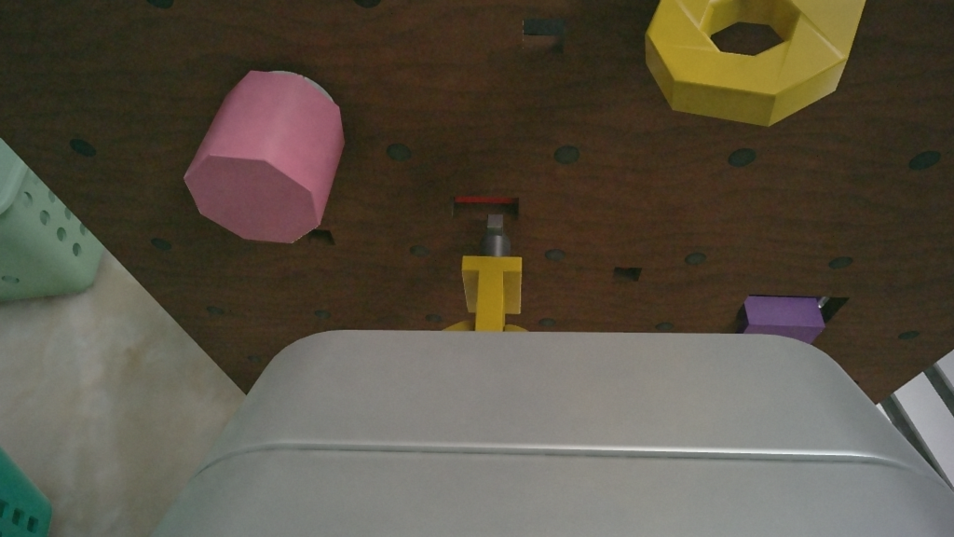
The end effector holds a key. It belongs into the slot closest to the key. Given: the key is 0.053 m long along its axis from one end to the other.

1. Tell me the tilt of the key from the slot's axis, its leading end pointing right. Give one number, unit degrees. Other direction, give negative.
-1

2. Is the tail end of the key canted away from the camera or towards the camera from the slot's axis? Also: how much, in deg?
Away, 5 deg

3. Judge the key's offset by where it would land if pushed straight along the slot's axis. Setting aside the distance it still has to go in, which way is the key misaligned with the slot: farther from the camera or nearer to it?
Farther
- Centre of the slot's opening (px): [484, 208]
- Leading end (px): [495, 230]
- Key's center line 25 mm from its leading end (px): [491, 316]
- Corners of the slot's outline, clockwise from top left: [449, 196], [519, 198], [518, 219], [452, 218]
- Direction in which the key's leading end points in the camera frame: [0.06, -0.87, 0.48]
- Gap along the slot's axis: 4.3 mm
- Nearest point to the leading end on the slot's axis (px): [483, 220]
